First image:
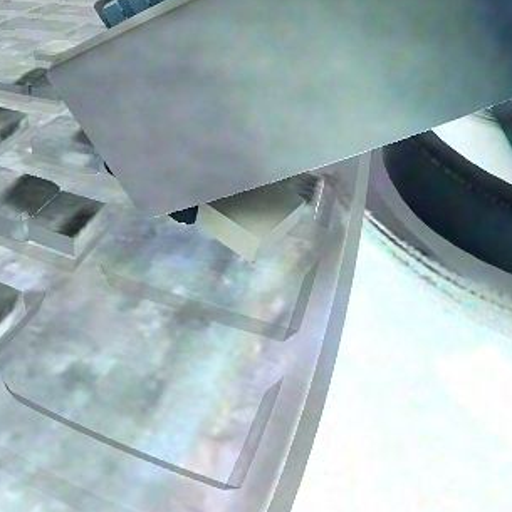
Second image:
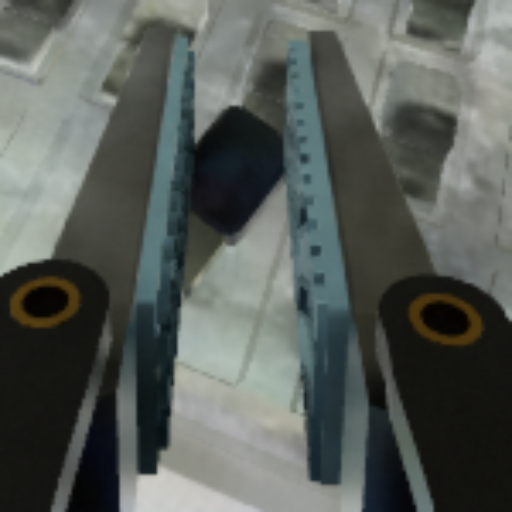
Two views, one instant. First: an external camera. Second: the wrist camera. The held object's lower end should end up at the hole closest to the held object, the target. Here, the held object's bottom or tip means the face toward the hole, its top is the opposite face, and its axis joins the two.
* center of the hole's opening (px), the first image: (213,261)
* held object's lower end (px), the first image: (195,197)
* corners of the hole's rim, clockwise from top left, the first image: (145,206), (321,252), (298,330), (95,267)
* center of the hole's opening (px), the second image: (218,264)
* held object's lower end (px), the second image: (213,205)
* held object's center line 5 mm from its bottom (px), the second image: (213,194)
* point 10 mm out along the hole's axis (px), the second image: (222,239)
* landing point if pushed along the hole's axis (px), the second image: (209,242)
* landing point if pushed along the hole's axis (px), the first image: (190,266)
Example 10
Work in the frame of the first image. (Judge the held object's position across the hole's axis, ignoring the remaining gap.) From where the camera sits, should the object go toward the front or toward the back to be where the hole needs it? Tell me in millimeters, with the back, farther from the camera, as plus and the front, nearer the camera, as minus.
+1.9 mm
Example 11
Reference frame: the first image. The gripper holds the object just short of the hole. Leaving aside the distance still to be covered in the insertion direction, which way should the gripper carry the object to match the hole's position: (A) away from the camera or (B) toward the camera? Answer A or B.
A
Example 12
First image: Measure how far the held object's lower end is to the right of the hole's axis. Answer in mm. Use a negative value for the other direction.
-3.8
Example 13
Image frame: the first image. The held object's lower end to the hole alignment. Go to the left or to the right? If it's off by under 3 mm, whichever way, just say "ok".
right
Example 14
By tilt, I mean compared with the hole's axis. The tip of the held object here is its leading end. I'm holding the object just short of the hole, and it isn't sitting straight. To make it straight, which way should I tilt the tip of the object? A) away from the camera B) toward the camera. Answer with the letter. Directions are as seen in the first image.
B
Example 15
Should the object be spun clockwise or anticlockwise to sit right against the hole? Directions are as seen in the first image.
anticlockwise
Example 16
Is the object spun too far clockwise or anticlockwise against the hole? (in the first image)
clockwise
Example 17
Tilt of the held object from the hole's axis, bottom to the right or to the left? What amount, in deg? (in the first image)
left, 7°
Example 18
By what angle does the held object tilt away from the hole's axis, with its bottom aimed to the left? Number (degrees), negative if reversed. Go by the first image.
+7
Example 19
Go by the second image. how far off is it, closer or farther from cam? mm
farther, 3.6 mm
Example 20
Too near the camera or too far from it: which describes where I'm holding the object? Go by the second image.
Too far from it.
